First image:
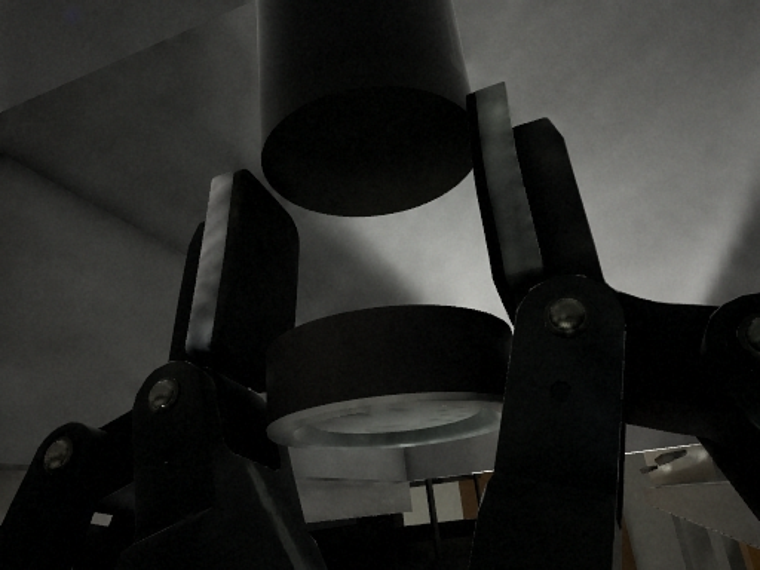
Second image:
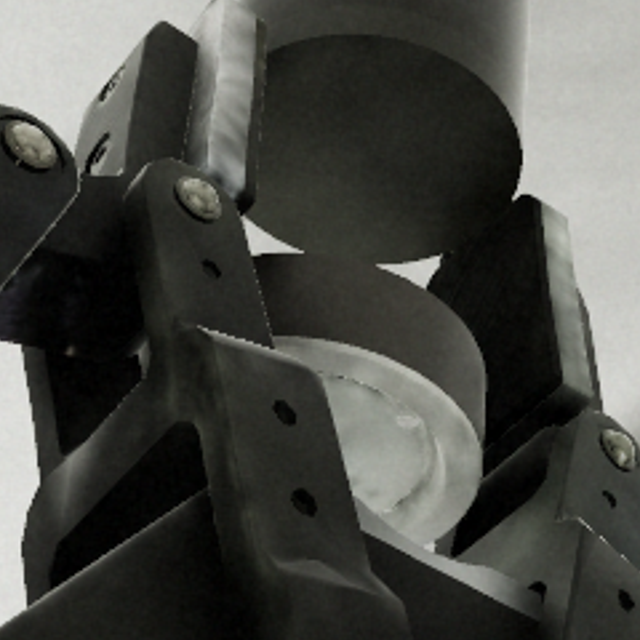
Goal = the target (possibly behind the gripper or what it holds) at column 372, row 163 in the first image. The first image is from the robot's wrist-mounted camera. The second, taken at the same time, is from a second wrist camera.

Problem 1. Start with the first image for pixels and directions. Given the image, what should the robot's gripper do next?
Move the grasped cap 0.7 mm to the right and 3.3 mm nearer to the camera. Then guide it straight on.
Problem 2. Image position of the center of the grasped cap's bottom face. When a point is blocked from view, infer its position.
(389, 351)
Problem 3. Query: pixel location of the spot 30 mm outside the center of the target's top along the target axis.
(389, 315)
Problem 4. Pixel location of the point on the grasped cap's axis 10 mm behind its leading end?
(395, 411)
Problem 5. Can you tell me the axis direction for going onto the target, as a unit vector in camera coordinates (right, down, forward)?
[-0.10, -0.92, 0.38]
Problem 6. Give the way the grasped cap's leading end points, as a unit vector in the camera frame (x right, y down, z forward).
[-0.08, -0.91, 0.41]
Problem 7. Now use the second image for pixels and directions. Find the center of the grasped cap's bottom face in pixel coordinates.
(309, 376)
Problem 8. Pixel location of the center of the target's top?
(363, 158)
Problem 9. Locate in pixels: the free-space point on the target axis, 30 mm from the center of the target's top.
(340, 337)
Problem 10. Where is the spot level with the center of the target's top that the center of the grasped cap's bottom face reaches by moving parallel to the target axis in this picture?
(339, 163)
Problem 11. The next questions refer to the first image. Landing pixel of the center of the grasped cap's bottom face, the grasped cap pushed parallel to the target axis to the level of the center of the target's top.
(369, 173)
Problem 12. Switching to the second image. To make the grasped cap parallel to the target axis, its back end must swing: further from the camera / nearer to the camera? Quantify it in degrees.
further, 2 deg
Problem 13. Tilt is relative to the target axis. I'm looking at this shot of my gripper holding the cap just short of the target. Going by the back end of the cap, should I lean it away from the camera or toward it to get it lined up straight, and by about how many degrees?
Away from the camera, 2°
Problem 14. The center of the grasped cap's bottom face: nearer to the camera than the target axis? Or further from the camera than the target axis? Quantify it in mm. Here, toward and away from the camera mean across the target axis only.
further, 1.6 mm
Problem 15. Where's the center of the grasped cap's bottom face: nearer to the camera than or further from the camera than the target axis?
further
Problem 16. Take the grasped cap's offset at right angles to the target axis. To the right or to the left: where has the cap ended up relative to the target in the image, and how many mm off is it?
To the left, 2.9 mm
